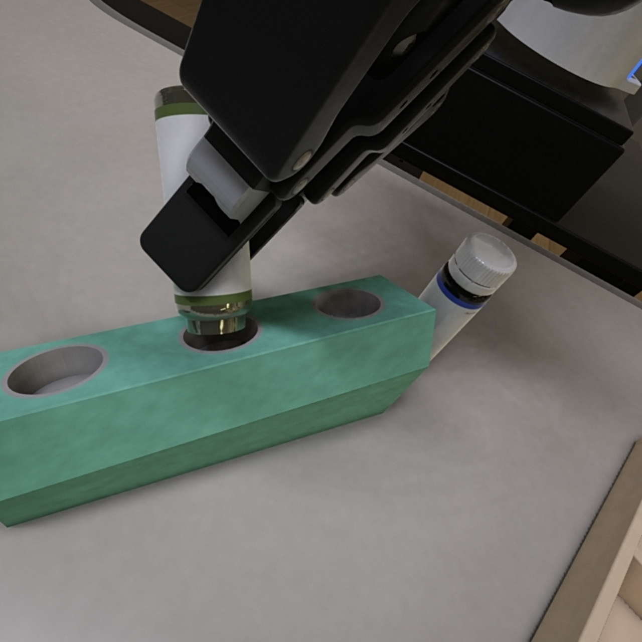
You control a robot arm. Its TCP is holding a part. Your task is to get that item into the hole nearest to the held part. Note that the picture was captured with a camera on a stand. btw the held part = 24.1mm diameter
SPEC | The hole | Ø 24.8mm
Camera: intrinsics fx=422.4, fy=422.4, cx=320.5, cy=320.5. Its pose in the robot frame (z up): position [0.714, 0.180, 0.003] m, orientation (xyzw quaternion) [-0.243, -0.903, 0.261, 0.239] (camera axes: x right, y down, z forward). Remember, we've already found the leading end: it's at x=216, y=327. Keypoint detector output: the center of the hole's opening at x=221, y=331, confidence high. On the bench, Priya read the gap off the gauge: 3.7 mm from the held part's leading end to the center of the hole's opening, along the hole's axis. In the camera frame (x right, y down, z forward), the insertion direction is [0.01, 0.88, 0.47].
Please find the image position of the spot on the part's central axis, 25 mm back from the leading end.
x=210, y=249
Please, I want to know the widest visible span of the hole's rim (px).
75
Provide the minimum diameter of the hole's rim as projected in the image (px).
35
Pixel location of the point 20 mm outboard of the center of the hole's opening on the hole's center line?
x=213, y=276
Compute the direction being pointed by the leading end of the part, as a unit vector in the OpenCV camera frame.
[0.03, 0.97, 0.22]
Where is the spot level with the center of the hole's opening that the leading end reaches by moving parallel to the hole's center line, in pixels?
x=218, y=337
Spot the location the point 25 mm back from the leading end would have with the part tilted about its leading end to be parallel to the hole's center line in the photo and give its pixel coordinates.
x=205, y=254
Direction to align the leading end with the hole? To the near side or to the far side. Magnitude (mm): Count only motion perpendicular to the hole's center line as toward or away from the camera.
3.9 mm to the far side
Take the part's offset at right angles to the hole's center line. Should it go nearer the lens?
No
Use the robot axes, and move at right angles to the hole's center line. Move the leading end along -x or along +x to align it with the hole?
-x
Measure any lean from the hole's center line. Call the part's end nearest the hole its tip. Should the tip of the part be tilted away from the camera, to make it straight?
Yes
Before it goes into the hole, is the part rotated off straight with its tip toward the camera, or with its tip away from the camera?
It's rotated with its tip toward the camera.
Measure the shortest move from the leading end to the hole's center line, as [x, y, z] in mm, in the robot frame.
[-2.6, -2.7, -1.5]
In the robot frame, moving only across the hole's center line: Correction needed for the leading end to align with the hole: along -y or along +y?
-y
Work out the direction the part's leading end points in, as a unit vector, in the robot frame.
[0.16, 0.67, -0.73]
